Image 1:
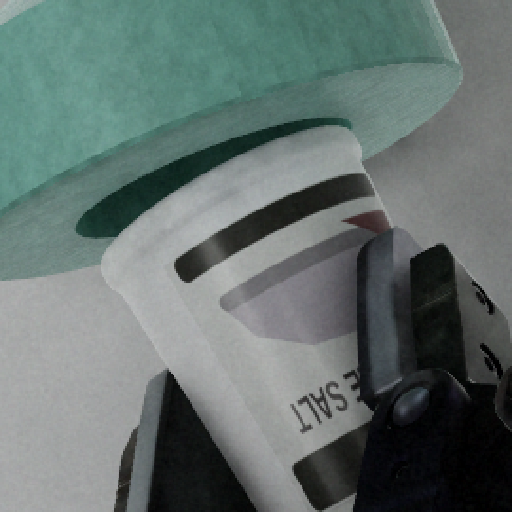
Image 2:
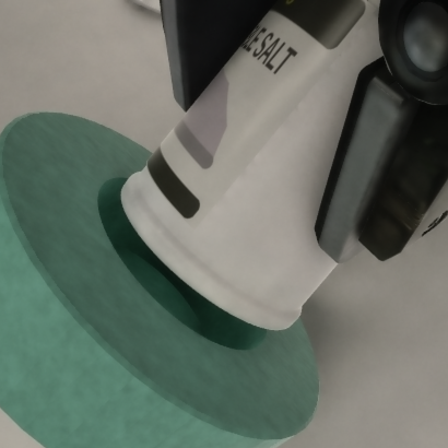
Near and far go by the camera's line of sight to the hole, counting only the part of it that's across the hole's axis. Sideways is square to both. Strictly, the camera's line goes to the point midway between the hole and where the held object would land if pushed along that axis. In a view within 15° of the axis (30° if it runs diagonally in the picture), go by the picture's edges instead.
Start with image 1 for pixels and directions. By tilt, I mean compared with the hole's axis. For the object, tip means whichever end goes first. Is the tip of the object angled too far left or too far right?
Too far left
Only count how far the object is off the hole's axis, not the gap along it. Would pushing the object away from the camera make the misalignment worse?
Yes
